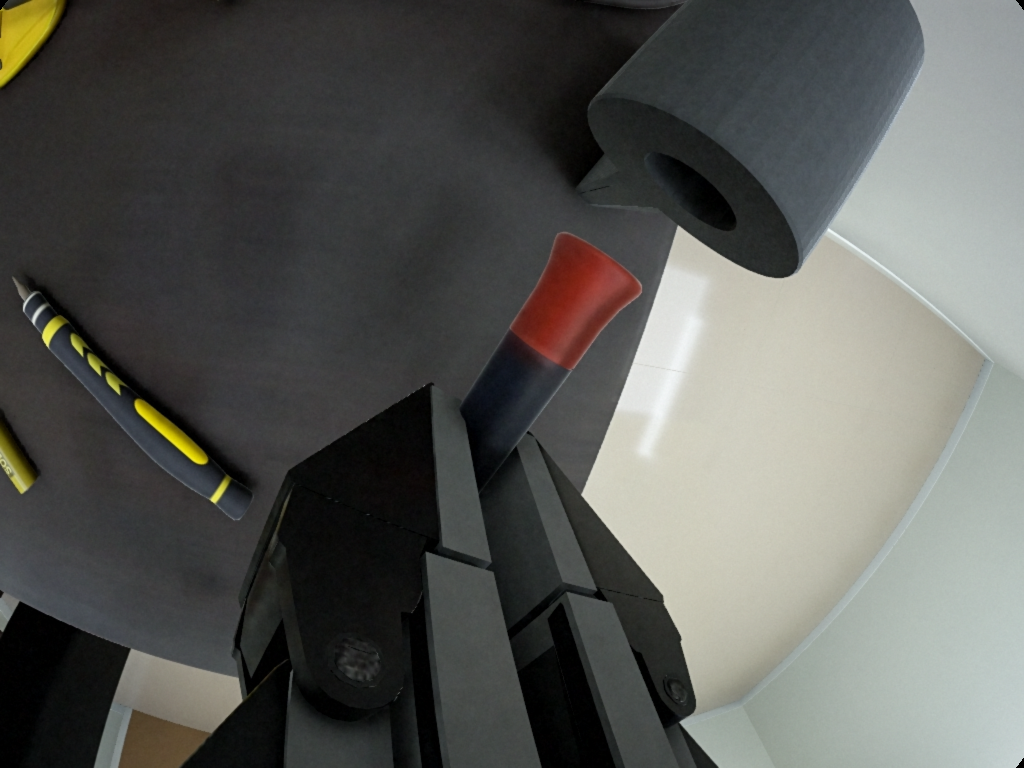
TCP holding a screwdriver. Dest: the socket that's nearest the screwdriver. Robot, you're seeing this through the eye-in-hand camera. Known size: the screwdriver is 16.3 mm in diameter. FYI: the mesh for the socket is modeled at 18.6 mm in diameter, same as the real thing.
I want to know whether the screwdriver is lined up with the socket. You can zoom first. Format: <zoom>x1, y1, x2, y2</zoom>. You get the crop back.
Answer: <zoom>380, 40, 920, 580</zoom>
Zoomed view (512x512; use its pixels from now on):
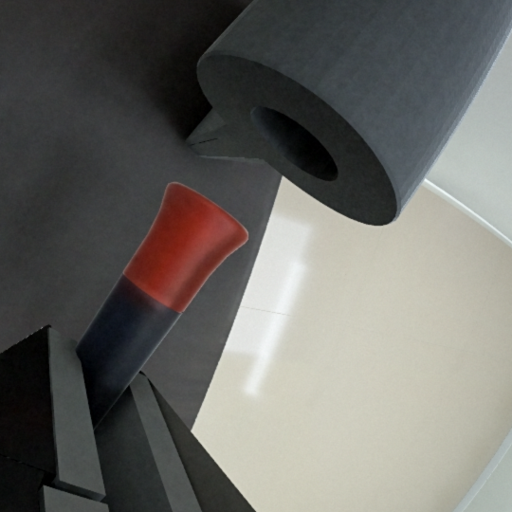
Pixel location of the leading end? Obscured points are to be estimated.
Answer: [210, 207]
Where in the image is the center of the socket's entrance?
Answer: [293, 144]
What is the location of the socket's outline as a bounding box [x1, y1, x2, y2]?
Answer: [250, 106, 337, 181]
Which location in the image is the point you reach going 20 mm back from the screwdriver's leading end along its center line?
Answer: [144, 304]
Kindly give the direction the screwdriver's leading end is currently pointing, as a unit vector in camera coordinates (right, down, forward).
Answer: [0.55, -0.80, -0.22]
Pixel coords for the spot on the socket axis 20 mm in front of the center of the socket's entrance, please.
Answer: [223, 231]
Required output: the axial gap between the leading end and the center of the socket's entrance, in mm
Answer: 18.2
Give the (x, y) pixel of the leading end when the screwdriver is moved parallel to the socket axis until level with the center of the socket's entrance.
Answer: [274, 129]
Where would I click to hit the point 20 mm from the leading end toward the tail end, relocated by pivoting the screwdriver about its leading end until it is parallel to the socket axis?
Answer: [137, 298]
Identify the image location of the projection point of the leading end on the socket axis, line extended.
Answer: [229, 223]
